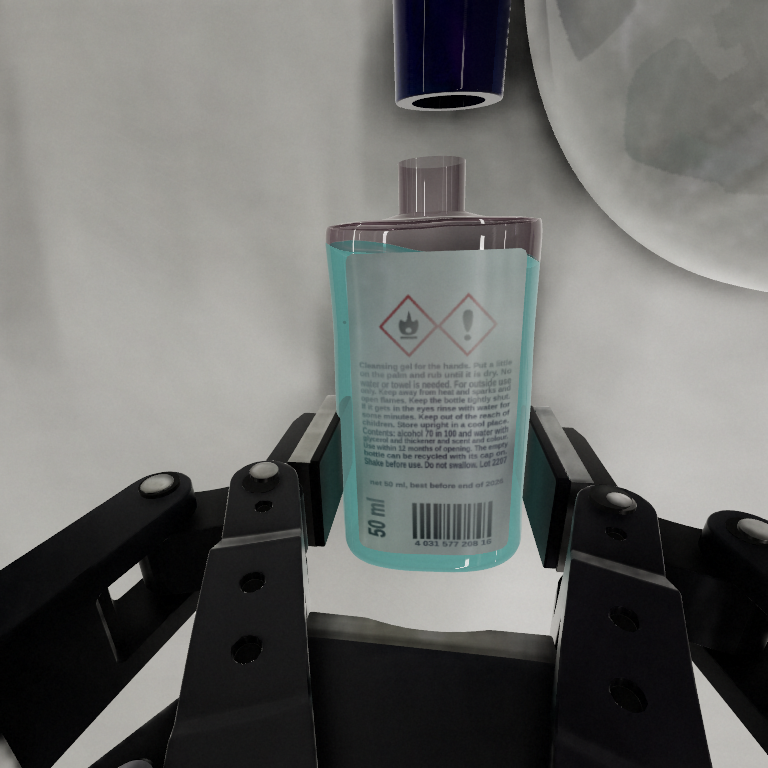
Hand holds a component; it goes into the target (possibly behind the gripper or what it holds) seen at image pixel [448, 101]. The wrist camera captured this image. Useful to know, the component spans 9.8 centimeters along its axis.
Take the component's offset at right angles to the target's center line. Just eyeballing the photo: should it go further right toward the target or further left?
It should go further right.

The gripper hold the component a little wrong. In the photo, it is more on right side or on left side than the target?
Left side

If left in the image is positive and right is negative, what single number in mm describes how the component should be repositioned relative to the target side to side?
-3.5 mm

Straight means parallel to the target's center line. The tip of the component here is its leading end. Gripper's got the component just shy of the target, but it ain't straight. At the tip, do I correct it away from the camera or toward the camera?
Toward
